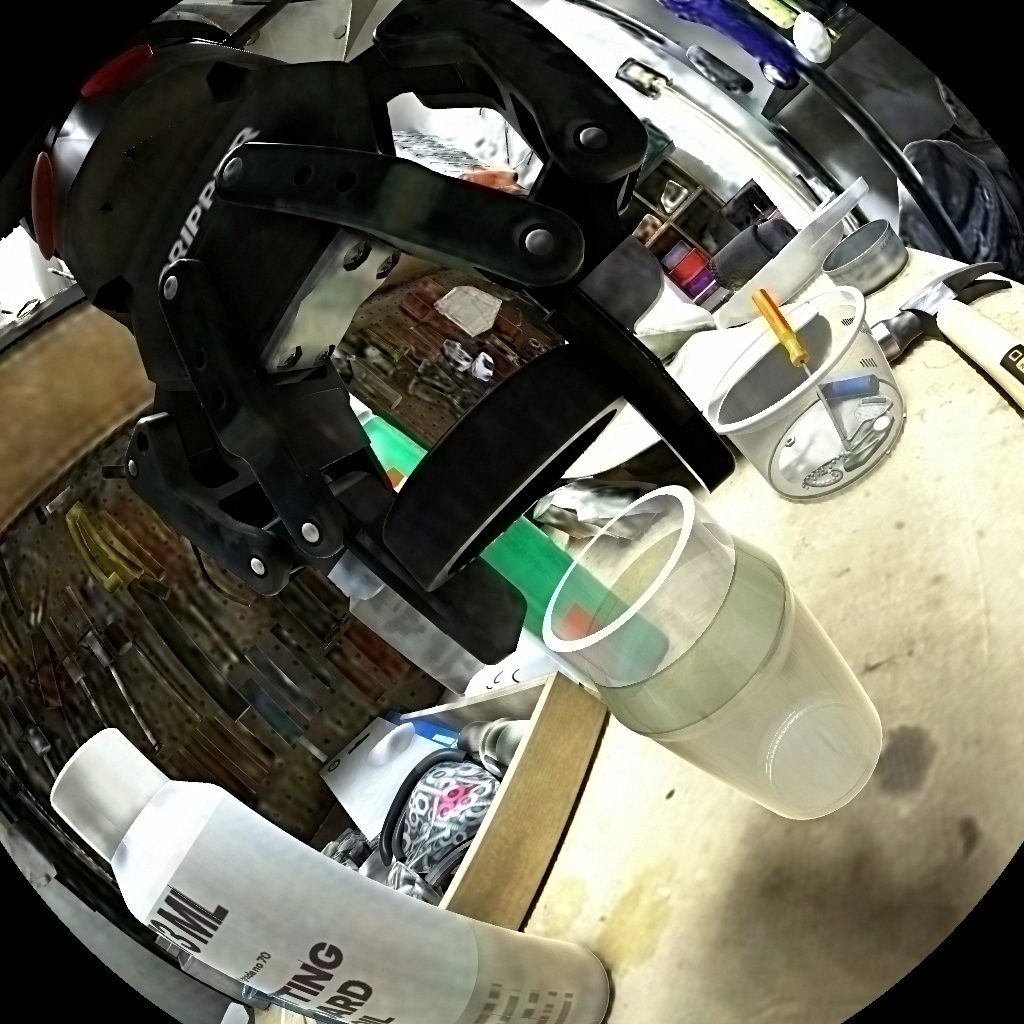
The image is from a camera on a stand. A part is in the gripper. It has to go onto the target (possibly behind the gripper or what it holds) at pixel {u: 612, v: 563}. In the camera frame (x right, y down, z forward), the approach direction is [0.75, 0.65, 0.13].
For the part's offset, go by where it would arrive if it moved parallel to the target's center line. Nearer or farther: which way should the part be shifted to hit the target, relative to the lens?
Farther
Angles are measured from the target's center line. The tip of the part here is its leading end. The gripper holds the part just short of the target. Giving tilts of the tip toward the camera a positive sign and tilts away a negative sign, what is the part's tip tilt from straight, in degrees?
+12°
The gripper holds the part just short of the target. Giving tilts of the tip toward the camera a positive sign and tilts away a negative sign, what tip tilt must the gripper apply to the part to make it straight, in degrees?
-12°
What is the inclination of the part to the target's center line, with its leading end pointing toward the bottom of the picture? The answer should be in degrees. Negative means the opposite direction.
5
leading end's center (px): x=534, y=493
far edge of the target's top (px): x=588, y=542
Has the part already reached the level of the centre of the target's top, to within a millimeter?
no
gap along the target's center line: 20.9 mm
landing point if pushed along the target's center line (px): x=617, y=567
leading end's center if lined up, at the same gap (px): x=532, y=492
